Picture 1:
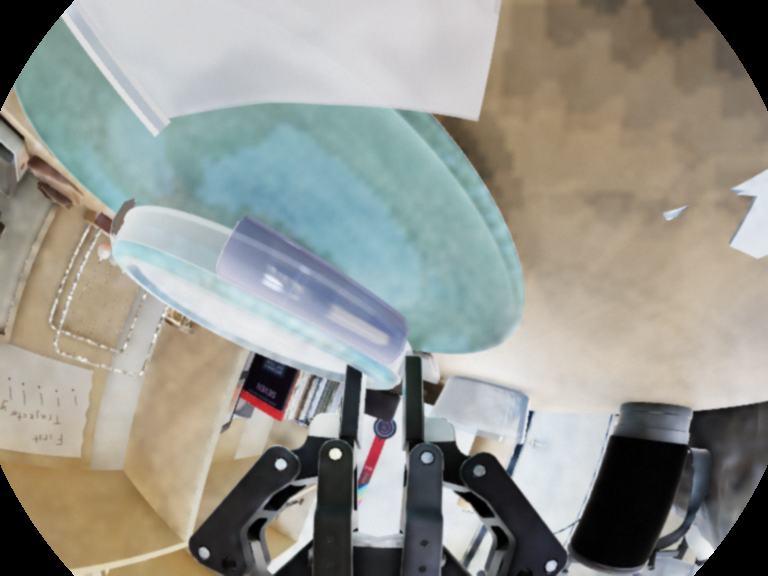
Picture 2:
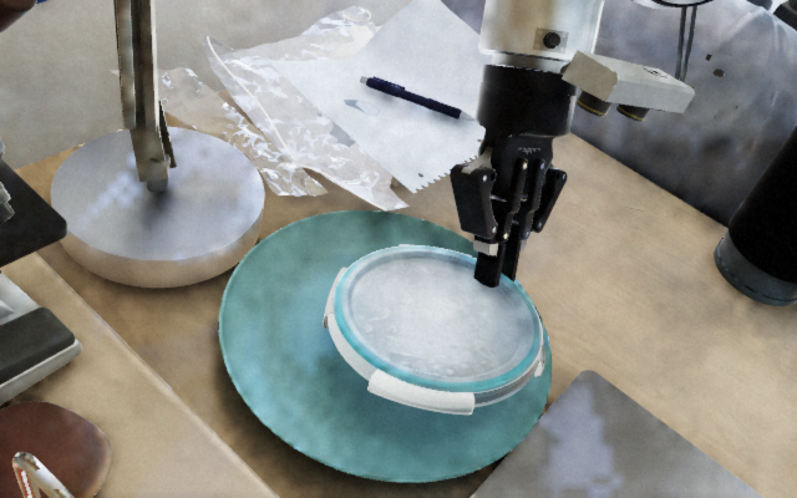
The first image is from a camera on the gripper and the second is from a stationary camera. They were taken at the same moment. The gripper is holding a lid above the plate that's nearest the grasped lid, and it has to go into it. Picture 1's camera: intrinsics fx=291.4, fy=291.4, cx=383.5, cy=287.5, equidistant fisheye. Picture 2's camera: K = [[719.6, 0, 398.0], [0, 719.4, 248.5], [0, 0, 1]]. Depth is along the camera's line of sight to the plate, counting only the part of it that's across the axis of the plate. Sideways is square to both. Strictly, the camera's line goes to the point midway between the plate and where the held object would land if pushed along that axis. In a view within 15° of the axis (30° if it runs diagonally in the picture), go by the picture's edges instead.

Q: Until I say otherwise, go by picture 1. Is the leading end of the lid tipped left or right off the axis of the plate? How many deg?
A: 1 deg right

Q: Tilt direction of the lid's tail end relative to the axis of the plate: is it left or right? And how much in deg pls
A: 1 deg left

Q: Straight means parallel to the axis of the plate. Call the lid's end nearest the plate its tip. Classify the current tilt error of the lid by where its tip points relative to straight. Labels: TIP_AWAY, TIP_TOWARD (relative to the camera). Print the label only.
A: TIP_AWAY

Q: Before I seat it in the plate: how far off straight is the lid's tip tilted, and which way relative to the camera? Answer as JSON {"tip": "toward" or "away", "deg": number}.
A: {"tip": "away", "deg": 8}

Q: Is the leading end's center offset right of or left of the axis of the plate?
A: Right

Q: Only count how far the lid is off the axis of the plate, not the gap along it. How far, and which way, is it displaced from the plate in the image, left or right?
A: 28.5 mm right

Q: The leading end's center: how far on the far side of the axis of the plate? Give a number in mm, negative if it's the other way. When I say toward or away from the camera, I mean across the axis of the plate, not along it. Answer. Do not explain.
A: 10.3
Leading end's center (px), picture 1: (259, 301)
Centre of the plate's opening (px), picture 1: (223, 253)
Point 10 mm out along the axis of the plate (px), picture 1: (214, 270)
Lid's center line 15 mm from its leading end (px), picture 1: (248, 326)
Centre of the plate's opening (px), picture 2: (392, 325)
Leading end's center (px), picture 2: (432, 328)
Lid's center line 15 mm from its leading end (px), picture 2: (436, 314)
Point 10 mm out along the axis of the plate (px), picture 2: (395, 317)
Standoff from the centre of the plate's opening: 12.2 mm
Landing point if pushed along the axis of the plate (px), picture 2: (428, 338)
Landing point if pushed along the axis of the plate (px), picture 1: (269, 280)
